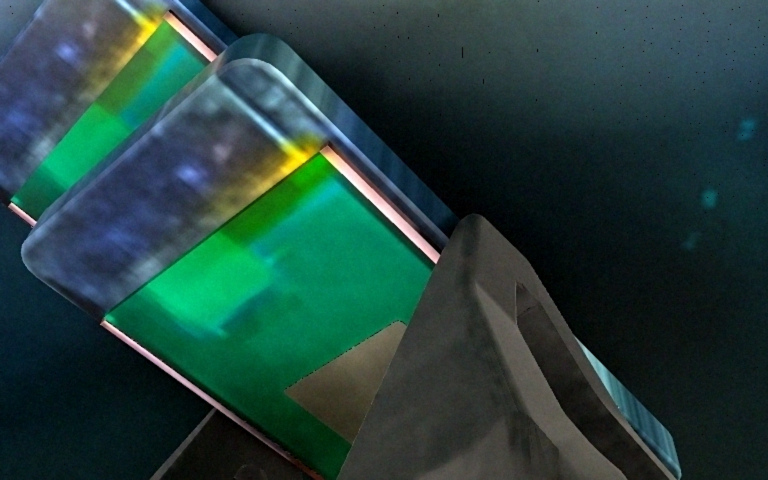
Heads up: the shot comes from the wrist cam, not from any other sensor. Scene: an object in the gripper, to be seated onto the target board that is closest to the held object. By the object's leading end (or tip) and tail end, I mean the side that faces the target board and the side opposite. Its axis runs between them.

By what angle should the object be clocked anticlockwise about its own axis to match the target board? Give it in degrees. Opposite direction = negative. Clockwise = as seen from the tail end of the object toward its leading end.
5
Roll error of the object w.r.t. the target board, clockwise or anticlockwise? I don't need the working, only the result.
Clockwise
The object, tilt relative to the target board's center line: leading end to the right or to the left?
Left
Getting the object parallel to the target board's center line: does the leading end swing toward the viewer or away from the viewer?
Away
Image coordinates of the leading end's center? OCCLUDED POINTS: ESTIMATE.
[381, 329]
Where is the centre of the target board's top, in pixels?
[257, 261]
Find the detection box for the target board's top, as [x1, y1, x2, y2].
[3, 9, 504, 456]
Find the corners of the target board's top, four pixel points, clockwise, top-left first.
[167, 9], [504, 315], [326, 456], [3, 205]
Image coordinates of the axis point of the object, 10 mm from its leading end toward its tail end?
[378, 370]
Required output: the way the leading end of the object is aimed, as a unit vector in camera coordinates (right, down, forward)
[0.06, -0.61, 0.79]
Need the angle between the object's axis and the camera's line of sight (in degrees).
44°
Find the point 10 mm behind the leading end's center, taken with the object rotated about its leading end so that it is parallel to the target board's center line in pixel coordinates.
[377, 362]
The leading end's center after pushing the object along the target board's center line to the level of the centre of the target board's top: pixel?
[386, 288]
